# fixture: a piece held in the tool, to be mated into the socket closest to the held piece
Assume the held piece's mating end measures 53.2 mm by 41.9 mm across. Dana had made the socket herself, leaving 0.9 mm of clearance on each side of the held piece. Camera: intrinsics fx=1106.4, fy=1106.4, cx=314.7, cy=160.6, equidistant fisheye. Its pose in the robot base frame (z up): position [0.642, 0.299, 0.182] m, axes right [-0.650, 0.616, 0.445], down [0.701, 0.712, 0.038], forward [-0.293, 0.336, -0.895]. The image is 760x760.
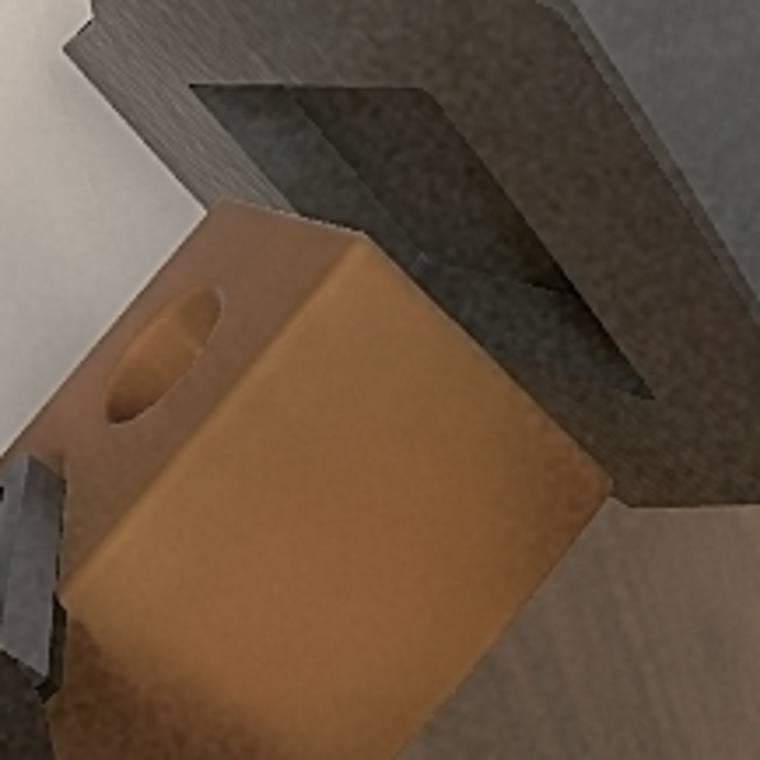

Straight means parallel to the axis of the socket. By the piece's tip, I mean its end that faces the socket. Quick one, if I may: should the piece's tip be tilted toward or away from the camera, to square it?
Away

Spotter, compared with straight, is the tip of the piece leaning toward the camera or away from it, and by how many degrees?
Toward the camera, 5°

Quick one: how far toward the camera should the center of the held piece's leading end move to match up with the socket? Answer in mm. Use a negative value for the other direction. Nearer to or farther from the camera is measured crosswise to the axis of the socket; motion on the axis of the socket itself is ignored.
11

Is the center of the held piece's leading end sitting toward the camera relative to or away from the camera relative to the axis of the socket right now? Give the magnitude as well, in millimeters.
away, 11 mm

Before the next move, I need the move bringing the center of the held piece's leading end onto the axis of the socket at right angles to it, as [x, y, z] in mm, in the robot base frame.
[0.0, -11.7, 6.1]

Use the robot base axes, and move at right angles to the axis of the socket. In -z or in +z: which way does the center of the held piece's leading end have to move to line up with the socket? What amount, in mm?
+z, 6 mm

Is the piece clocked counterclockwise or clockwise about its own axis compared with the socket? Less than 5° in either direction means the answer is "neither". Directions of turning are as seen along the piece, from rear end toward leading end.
counterclockwise

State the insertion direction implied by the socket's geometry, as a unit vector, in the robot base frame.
[-1.00, 0.00, 0.00]

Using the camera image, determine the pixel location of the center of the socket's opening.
(399, 228)

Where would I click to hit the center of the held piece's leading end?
(400, 323)

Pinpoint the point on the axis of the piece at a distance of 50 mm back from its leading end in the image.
(125, 633)

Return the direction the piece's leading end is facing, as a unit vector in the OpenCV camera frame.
[0.65, -0.73, 0.20]

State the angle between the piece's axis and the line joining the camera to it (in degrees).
82°

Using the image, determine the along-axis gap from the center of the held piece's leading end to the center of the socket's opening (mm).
6 mm

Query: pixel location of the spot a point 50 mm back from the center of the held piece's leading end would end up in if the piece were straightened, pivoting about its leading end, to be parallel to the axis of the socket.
(120, 638)

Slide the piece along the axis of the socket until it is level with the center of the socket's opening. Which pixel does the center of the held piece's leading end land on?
(429, 289)
